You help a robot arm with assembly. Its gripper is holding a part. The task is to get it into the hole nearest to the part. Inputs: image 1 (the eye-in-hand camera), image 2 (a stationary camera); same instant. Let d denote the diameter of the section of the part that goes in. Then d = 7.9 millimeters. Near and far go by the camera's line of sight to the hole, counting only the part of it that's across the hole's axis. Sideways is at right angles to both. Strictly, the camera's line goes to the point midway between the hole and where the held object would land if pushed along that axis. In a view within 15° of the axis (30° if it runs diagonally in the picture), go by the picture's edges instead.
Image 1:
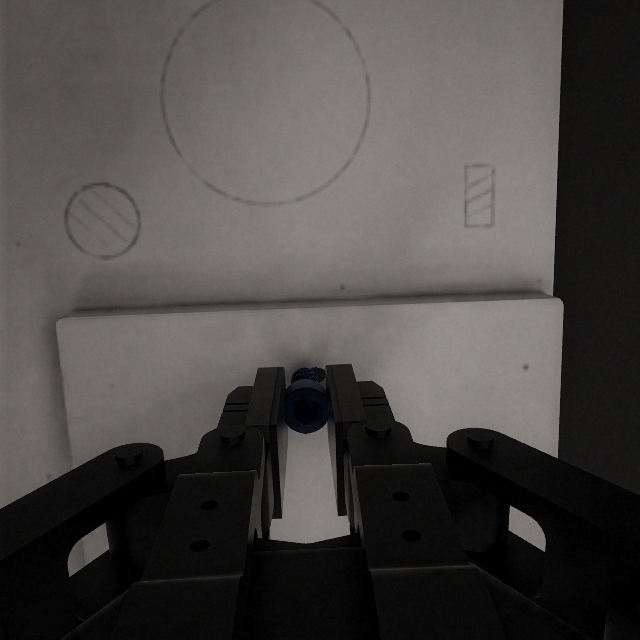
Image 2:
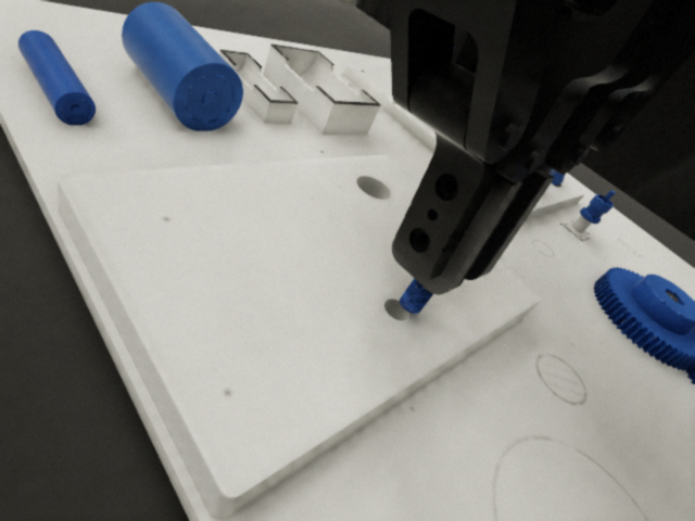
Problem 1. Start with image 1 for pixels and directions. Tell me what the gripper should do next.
Move the part 3.3 mm to the right and 1.6 mm further from the camera. Then slide it straight in.
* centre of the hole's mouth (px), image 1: [315, 382]
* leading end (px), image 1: [304, 379]
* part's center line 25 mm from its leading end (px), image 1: [305, 407]
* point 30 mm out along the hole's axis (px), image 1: [318, 415]
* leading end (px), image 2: [410, 305]
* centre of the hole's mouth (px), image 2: [397, 309]
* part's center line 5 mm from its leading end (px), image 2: [417, 295]
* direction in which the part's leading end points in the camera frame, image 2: [-0.37, 0.70, 0.61]
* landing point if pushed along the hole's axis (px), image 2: [406, 310]
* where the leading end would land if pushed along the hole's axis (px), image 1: [304, 377]
